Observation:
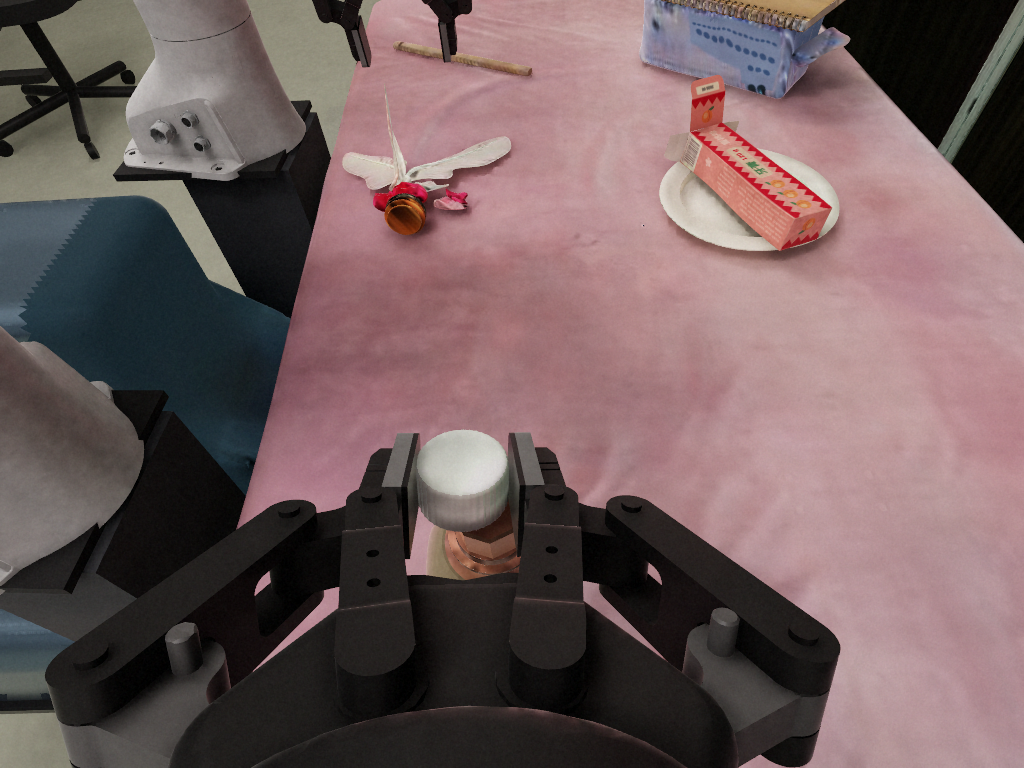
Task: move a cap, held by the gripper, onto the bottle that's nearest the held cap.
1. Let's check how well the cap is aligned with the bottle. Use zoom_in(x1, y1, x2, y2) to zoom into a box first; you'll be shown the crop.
zoom_in(340, 400, 520, 580)
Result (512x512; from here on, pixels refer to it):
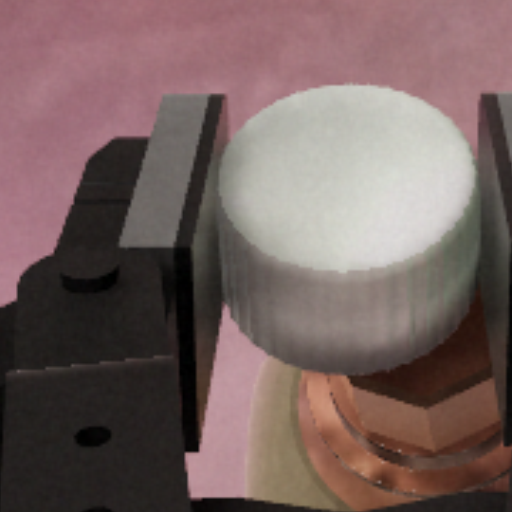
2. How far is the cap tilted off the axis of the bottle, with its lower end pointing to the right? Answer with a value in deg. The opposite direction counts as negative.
-7
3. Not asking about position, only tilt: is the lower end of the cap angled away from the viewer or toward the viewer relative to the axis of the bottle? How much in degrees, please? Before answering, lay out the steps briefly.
If it were straight, the cap would be seen about 29° from end-on
It's seen about 40° from end-on
Its upper end leans 40 - 29 = 11° away from the viewer, so its lower end points toward the viewer
Answer: toward, 11°
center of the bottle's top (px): (422, 312)
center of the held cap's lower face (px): (351, 271)
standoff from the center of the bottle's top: 10.9 mm
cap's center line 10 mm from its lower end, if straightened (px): (340, 227)
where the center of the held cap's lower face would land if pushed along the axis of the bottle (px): (362, 315)
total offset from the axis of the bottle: 7.0 mm
